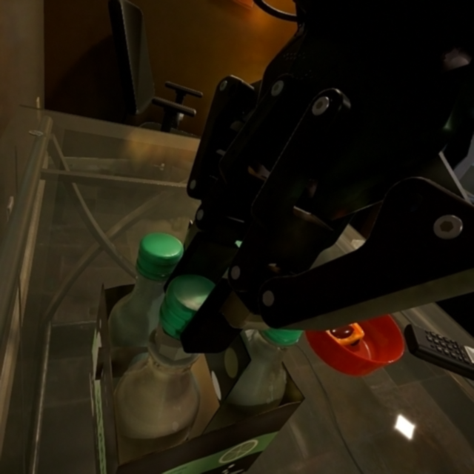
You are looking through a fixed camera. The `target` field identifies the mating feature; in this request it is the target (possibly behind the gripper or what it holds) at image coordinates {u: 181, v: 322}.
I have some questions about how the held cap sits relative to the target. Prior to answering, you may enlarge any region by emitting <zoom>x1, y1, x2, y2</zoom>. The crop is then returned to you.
<zoom>140, 260, 240, 360</zoom>
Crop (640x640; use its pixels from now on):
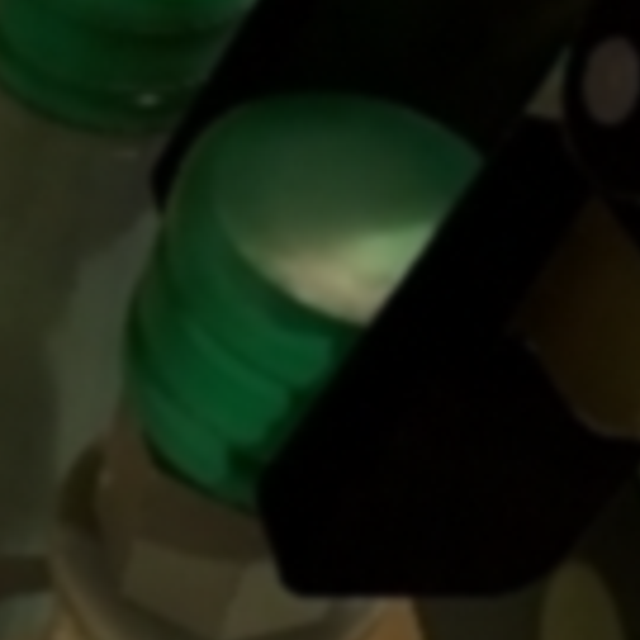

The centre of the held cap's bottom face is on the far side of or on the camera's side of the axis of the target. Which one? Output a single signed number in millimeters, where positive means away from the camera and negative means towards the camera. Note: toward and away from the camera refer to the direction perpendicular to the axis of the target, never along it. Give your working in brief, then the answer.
Bottom at (295, 376), target at (268, 398)
Gap along the axis ≈ 1.7 mm
Pushed straight on, it lands at (290, 392)
Its miss has a component of 12.4 px away from the camera
Scale that way ≈ 10.99 px/mm
Offset = 12.4 / 10.99 = 1.1 mm
=> 1.1

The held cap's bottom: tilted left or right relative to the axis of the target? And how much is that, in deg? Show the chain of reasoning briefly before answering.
Bottom at (295, 376)
10 mm back along its center line: (335, 278)
If it were straight, that would be at (326, 279)
The difference has a component of 8.8 px right
At about 14.58 px/mm, that's 8.8 / 14.58 = 0.6 mm
Its rear end leans asin(0.6 / 10) = 3° that way, so its bottom points left
=> left, 3°

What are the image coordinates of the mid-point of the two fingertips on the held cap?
(340, 385)

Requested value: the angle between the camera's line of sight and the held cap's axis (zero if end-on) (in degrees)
44°

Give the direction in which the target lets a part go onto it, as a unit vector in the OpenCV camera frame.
[-0.30, 0.80, 0.51]

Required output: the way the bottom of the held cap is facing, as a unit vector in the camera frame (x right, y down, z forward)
[-0.36, 0.80, 0.48]

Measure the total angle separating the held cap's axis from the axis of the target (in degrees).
4°
